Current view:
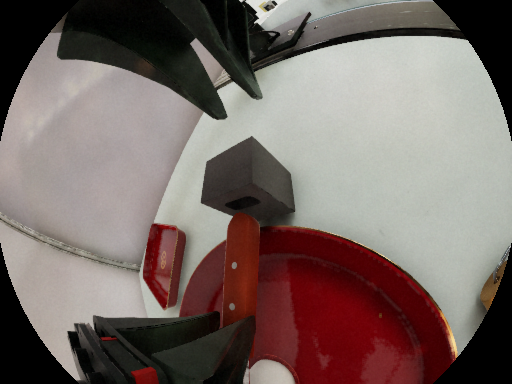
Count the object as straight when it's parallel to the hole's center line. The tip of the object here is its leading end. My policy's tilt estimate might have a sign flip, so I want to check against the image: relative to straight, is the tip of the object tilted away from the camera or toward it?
The tip is tilted away from the camera.
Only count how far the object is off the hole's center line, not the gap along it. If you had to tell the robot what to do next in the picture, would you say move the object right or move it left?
I'd say move it left.
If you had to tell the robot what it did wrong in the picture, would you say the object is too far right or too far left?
I'd say it's too far right.
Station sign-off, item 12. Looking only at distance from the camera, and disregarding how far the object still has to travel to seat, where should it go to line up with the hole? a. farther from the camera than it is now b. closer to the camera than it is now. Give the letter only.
b
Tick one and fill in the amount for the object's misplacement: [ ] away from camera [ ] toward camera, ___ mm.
Away from camera, 8.0 mm
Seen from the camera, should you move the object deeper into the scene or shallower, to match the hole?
Shallower
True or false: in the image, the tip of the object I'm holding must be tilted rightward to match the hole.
False
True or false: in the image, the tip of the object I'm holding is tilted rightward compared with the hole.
True
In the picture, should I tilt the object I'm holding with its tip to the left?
Yes
